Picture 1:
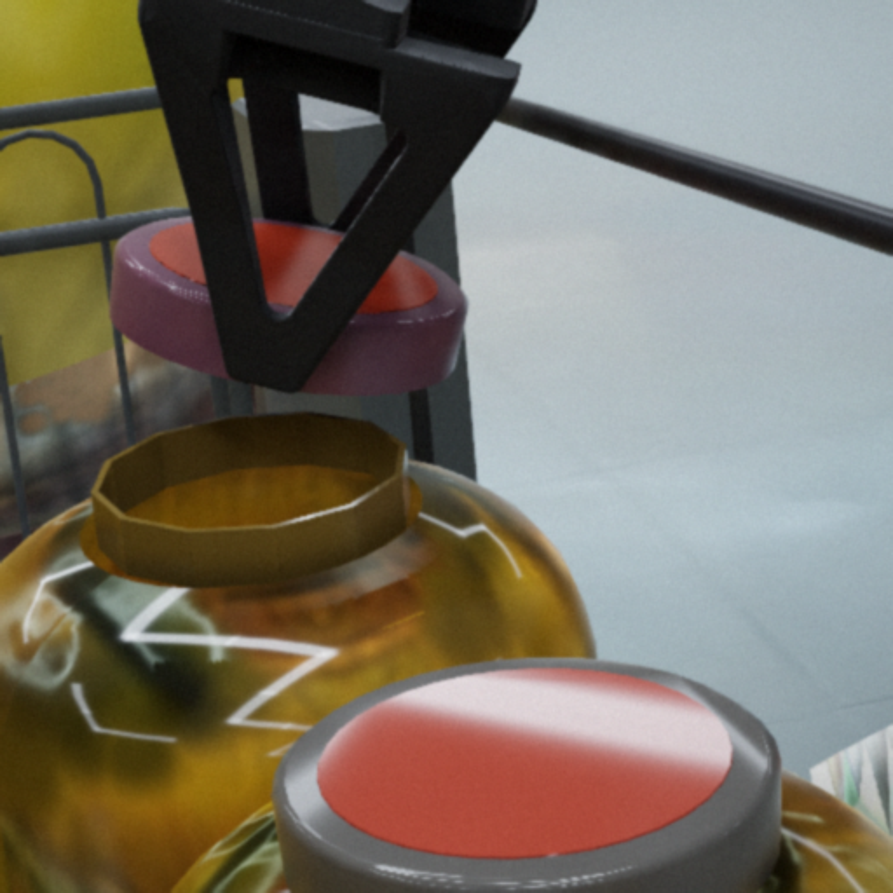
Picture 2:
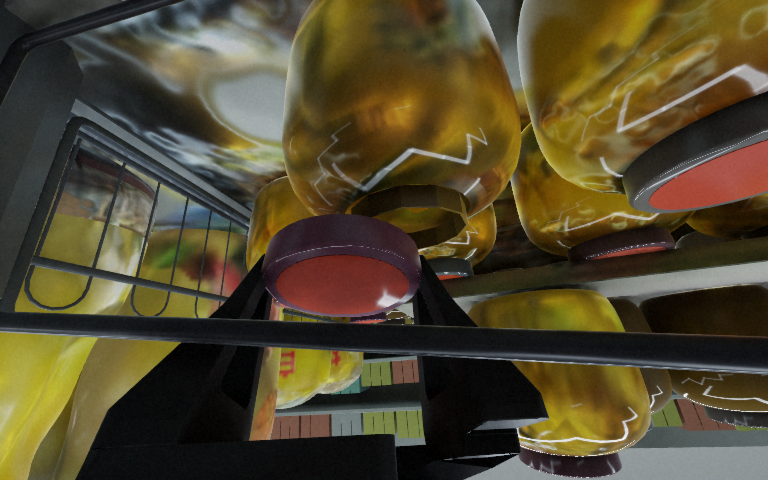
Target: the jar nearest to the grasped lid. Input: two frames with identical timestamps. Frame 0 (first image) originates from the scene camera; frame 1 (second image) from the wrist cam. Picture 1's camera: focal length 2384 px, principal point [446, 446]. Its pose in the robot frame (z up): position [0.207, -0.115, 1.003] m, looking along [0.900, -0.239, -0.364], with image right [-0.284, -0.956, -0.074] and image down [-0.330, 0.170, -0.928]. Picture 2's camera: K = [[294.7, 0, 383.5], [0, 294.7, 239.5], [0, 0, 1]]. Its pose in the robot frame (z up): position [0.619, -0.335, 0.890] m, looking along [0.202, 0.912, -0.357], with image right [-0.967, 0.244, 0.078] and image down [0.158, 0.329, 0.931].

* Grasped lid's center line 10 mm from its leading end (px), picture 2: [344, 280]

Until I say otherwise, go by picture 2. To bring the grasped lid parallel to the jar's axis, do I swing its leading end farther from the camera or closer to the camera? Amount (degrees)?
14° closer

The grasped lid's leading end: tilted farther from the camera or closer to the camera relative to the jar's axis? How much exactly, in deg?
14° farther
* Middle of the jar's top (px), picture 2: [409, 232]
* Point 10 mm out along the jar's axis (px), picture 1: [244, 420]
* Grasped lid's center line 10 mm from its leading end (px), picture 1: [291, 288]
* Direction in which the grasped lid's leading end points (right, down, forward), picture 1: [-0.18, 0.93, 0.33]
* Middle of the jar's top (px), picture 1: [250, 468]
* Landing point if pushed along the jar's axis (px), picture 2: [344, 232]
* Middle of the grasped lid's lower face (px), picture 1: [283, 334]

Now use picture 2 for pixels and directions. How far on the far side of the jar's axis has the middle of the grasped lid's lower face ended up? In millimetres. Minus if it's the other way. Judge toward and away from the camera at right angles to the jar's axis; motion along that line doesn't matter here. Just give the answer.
-7.7

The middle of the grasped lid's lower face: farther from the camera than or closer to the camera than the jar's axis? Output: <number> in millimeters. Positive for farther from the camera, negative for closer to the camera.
-7.7
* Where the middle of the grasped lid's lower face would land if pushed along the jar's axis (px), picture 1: [291, 405]
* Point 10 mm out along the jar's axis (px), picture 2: [411, 250]
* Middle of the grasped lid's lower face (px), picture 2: [345, 261]

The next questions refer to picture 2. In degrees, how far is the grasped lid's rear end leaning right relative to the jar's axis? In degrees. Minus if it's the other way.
-1

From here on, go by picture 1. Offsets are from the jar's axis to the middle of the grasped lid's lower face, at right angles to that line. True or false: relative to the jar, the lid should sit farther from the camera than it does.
False

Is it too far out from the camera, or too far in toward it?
Too far out from the camera, 33.5 mm.
